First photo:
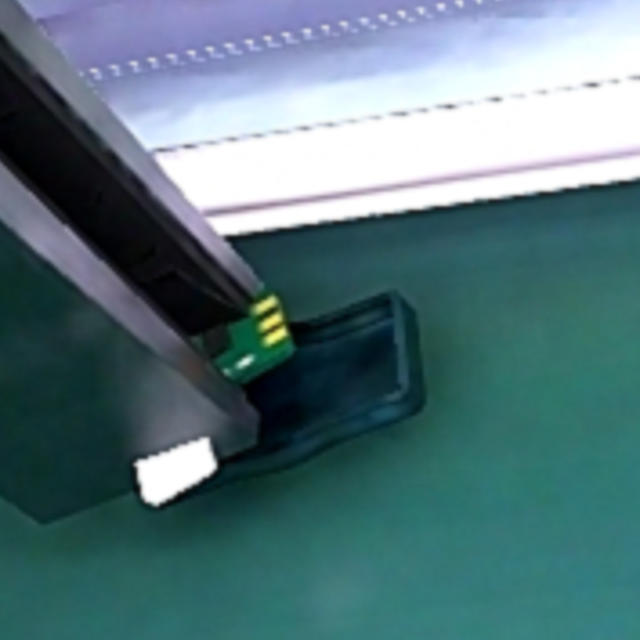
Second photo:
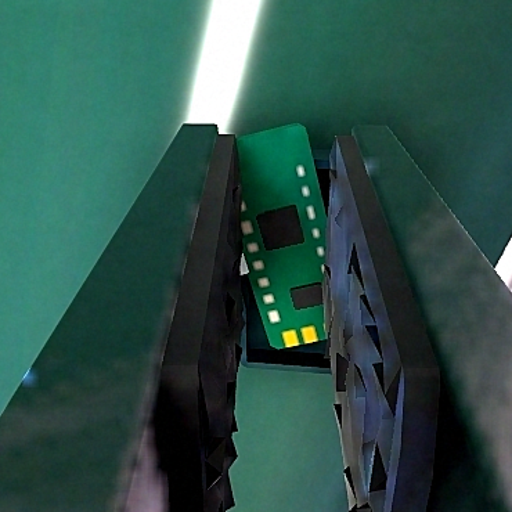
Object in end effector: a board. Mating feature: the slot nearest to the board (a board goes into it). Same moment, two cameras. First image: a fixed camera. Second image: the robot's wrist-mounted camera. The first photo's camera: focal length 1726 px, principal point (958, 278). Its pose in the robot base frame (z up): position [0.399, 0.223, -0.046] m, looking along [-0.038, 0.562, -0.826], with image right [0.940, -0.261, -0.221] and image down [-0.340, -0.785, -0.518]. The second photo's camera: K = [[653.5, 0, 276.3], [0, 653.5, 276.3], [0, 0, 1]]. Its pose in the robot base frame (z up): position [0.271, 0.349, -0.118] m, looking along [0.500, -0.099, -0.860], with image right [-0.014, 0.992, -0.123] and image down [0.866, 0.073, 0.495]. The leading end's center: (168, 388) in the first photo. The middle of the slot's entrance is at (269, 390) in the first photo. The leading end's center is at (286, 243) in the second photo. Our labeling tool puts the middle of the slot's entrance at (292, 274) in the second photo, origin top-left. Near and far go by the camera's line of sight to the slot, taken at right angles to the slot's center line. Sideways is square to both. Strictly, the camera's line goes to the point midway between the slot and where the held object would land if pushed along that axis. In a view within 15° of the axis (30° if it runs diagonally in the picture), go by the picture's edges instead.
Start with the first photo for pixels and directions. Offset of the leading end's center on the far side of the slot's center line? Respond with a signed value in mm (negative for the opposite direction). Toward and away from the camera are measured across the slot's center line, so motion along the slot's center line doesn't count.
4.6

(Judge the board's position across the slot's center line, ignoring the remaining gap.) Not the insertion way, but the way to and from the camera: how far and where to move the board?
4.6 mm closer to the camera

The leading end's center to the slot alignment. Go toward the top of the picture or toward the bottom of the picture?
up

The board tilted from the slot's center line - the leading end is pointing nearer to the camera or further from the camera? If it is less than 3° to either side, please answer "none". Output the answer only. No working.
nearer

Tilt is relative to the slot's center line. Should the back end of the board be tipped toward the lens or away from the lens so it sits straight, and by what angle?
Toward the lens, 6°
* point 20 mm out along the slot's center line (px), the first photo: (161, 299)
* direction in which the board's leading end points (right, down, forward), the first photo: [0.25, 0.62, 0.75]
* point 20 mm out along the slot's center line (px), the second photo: (273, 363)
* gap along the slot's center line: 6.5 mm
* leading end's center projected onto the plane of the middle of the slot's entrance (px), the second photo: (292, 221)
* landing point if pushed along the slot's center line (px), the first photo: (203, 416)

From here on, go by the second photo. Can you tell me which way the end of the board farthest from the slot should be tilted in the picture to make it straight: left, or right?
Left

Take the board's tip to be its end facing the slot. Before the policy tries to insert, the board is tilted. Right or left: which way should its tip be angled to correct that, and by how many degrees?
Right, 7 degrees

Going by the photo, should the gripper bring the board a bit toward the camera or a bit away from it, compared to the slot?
A bit away from the camera, 7.8 mm.

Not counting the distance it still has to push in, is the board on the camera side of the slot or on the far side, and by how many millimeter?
On the camera side, 7.8 mm.
